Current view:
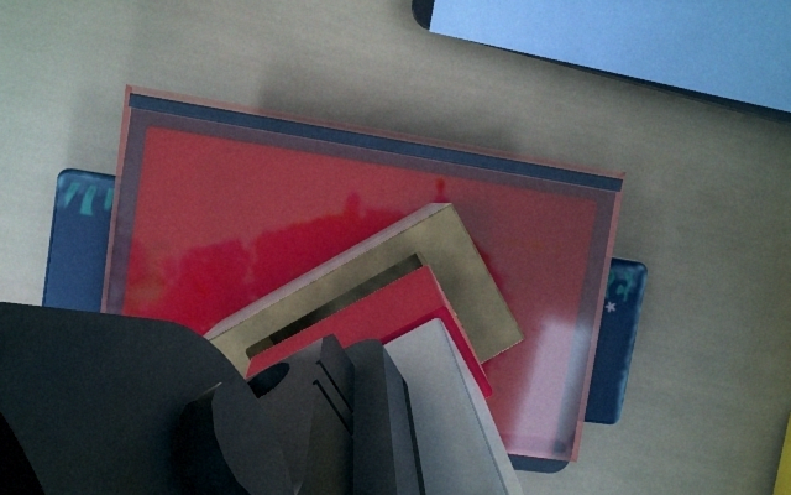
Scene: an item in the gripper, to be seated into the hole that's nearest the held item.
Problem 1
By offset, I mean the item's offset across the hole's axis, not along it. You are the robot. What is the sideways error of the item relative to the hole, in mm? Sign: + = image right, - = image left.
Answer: +0.7 mm
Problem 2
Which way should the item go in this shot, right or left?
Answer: It should go left.
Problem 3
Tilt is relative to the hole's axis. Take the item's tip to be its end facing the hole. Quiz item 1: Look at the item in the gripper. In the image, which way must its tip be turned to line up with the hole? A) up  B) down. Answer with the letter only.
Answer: B
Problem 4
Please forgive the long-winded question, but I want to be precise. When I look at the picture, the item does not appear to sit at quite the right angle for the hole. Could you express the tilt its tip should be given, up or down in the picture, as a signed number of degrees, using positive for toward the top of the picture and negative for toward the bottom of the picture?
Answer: -12°
